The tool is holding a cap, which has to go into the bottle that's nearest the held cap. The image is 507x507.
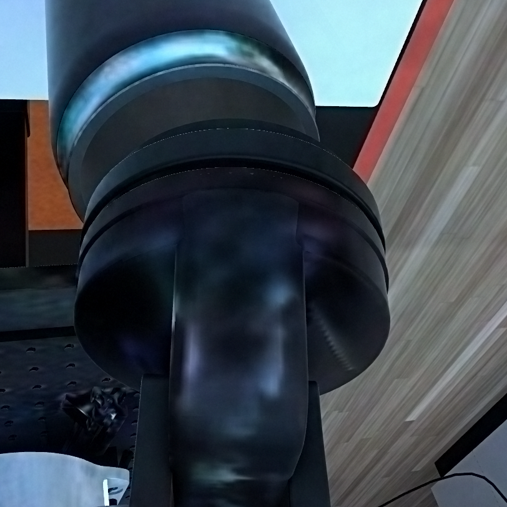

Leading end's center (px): (231, 221)
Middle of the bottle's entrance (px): (197, 178)
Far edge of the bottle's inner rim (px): (218, 249)
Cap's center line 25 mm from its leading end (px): (230, 296)
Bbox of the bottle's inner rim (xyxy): [79, 76, 308, 254]
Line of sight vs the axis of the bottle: 43 degrees
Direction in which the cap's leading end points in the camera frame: [0.04, -0.77, 0.63]

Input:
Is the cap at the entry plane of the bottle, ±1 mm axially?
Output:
No
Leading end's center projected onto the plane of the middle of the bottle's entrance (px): (213, 163)
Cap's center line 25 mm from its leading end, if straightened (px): (252, 293)

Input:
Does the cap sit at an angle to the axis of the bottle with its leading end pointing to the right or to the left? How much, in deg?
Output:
13 degrees right

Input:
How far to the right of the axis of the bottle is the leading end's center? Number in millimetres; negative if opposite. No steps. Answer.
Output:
6.1

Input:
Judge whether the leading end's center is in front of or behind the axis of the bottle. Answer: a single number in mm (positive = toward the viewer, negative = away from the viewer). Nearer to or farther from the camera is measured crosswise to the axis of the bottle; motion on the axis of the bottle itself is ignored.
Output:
4.1

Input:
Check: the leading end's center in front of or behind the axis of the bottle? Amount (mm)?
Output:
4.1 mm in front
